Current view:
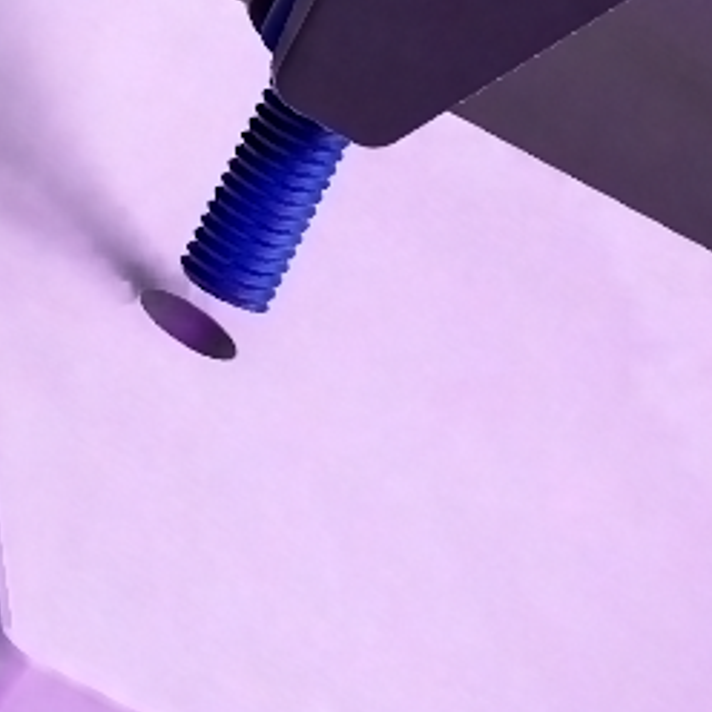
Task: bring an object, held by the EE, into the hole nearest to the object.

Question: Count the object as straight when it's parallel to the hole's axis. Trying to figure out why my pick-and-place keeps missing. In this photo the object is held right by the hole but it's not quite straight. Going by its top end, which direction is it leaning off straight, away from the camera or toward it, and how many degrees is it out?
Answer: Away from the camera, 3°
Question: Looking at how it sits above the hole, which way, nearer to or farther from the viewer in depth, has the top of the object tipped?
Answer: Away from the viewer
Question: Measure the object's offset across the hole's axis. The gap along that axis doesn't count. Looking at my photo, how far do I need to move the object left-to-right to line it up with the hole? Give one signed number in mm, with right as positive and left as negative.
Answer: -0.6 mm
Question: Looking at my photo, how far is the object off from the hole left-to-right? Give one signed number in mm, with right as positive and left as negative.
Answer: +0.6 mm
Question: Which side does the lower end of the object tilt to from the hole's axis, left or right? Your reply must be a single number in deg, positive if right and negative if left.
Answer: +7
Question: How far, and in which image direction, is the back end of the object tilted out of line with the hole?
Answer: 7° to the left
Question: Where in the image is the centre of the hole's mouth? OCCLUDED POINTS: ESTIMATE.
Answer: (188, 323)
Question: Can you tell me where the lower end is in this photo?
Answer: (222, 287)
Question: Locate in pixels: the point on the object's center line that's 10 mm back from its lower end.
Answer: (276, 181)
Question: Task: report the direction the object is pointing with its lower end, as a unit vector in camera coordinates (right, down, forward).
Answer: [-0.44, 0.85, 0.29]
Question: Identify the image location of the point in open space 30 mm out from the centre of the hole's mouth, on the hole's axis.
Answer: (386, 31)
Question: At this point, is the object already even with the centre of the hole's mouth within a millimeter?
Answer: no
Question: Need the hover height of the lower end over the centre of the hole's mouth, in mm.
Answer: 4.0
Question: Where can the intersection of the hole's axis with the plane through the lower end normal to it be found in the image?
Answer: (215, 284)
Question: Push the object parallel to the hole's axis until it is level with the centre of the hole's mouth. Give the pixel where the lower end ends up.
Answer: (196, 326)
